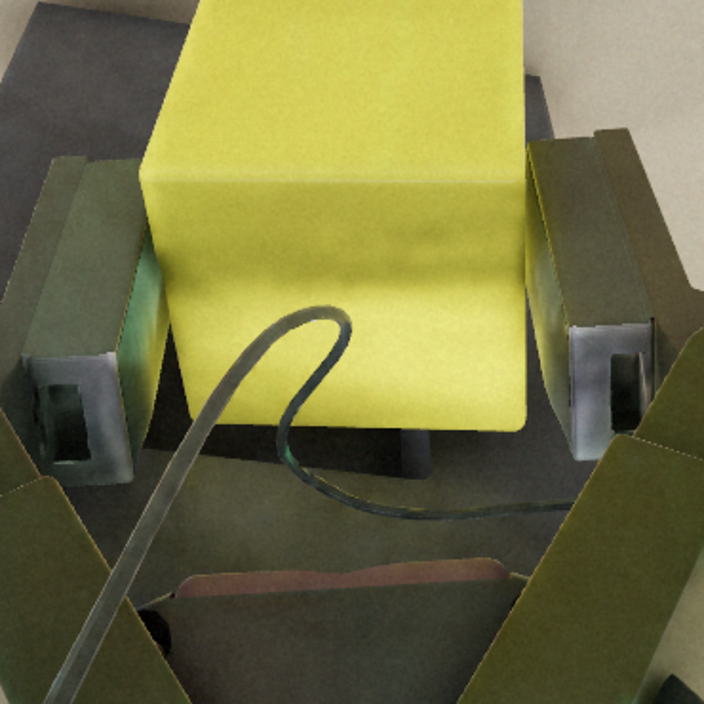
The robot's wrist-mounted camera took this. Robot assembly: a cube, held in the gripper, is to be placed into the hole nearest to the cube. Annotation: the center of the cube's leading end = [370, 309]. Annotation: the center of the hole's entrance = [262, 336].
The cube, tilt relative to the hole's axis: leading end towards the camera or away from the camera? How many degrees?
8° away
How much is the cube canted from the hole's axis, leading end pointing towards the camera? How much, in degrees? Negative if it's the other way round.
-8
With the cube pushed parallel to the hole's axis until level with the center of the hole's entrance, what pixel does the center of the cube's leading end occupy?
[361, 347]
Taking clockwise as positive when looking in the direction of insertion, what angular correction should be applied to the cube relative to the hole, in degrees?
-5°
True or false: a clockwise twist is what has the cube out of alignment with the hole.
True
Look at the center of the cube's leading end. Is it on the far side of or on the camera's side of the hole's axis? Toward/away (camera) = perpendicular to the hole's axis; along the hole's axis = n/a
Far side
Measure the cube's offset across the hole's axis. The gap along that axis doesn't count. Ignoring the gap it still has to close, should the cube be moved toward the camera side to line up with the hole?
Yes
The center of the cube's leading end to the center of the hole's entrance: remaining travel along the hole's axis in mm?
8 mm
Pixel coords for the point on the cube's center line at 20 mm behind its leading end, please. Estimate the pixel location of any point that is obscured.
[361, 216]
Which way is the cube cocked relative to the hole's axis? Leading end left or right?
Right
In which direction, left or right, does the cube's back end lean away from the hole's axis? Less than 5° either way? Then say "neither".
Left
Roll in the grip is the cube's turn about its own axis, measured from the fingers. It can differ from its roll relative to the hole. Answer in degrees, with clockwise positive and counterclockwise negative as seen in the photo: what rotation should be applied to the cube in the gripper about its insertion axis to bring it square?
-6°
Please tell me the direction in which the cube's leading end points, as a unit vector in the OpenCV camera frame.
[0.06, 0.83, 0.55]
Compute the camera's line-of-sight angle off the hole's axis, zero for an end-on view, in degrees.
49
